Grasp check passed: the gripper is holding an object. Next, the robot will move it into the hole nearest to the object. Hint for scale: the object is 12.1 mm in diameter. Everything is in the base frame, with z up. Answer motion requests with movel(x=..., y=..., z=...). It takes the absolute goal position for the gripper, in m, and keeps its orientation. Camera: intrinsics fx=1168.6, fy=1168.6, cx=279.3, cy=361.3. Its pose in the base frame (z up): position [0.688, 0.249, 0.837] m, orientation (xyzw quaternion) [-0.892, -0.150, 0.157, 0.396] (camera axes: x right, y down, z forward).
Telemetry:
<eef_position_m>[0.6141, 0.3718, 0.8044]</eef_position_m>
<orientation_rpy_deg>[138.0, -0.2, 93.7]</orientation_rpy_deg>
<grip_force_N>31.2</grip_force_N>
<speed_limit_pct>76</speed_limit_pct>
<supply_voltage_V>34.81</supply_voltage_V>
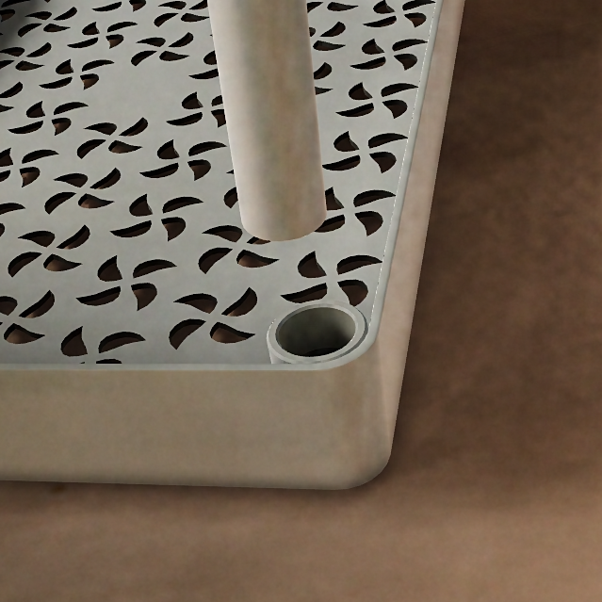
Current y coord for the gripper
0.3718 m
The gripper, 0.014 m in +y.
movel(x=0.6141, y=0.3858, z=0.8044)
